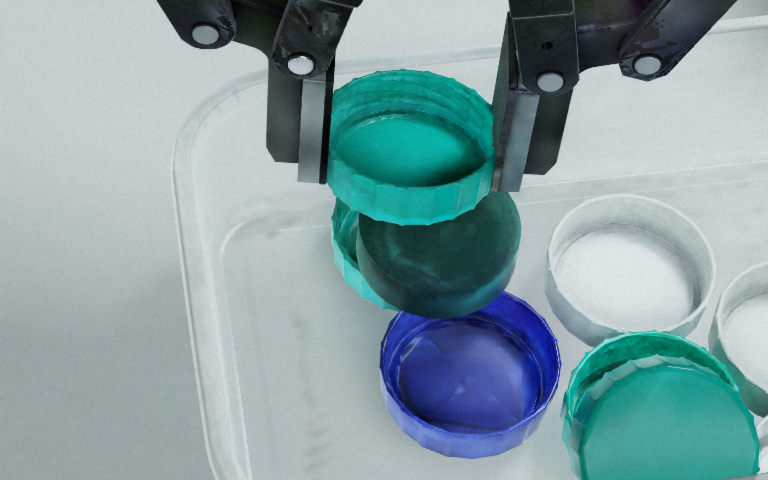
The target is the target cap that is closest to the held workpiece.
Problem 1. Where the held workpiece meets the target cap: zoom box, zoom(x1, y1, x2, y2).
zoom(270, 10, 670, 410)
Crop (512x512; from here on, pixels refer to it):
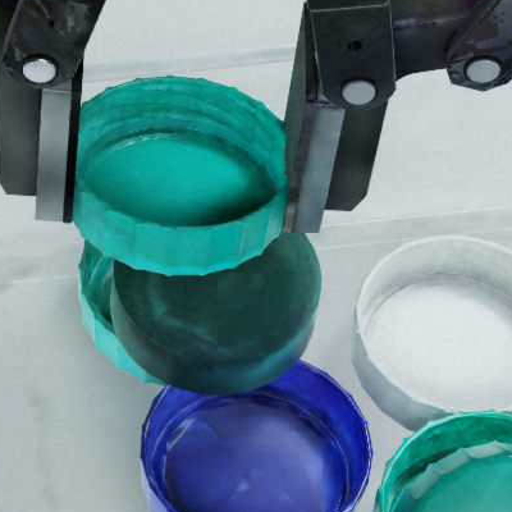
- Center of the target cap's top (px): [217, 273]
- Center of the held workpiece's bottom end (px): [174, 200]
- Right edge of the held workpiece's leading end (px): [287, 214]
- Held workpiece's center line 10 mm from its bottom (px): [179, 158]
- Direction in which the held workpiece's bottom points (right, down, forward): [-0.07, 0.70, 0.71]
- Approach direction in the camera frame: [-0.05, 0.56, 0.83]
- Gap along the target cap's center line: 13.3 mm
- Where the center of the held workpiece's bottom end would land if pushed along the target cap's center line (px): [170, 244]
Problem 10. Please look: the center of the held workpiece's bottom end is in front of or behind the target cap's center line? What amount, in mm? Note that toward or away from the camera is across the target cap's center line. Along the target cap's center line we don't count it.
4.9 mm behind
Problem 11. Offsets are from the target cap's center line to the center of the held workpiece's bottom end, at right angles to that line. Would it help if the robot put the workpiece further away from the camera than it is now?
No
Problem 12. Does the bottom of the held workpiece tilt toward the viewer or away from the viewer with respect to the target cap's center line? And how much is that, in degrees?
11 deg toward
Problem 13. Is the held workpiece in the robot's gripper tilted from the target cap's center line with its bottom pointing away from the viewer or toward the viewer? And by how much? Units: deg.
11 deg toward
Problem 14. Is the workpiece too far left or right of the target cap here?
left
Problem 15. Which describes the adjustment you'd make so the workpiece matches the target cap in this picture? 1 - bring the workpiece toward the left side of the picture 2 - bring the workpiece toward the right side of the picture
2
